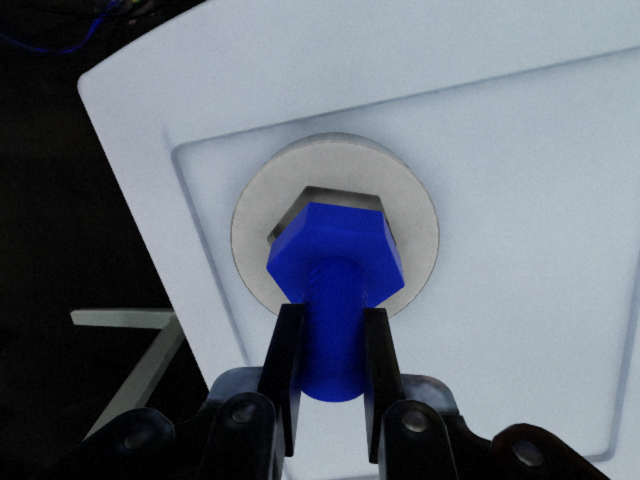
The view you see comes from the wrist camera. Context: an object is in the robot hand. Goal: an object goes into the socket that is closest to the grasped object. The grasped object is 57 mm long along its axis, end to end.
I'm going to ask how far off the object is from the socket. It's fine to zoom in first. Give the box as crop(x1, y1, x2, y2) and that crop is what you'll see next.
crop(170, 40, 540, 410)
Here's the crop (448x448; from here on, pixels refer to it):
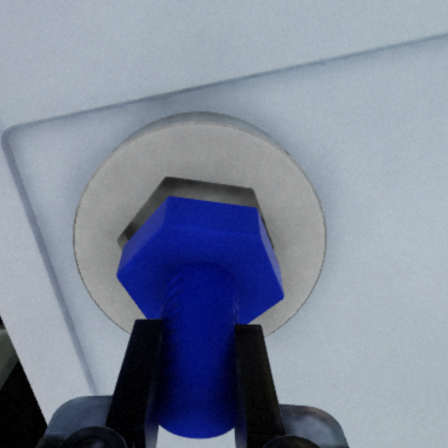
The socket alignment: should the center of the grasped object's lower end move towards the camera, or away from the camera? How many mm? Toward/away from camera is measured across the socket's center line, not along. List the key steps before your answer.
Leading end at (201, 256), socket at (198, 251)
Gap along the axis ≈ 9.5 mm
Pushed straight in, it lands at (201, 244)
Its miss has a component of 6.9 px towards the camera
Scale that way ≈ 2.59 px/mm
Offset = 6.9 / 2.59 = 2.7 mm
So: Away, 2.7 mm
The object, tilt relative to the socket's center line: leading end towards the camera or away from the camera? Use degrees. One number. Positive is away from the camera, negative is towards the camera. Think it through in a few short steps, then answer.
If it were straight, the object would be seen about 25° from end-on
It's seen about 43° from end-on
Its rear end leans 43 - 25 = 18° away from the camera, so its leading end points towards the camera
So: -18
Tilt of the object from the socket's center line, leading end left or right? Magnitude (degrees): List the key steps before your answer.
Leading end at (201, 256)
50 mm back along its center line: (195, 396)
If it were straight, that would be at (201, 352)
The difference has a component of 5.6 px left
At about 4.31 px/mm, that's 5.6 / 4.31 = 1.3 mm
Its rear end leans asin(1.3 / 50) = 1° that way, so its leading end points right
So: Right, 1 degree
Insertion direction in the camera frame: [0.04, -0.40, 0.92]
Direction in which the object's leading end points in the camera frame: [0.07, -0.65, 0.76]
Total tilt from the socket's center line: 17 degrees
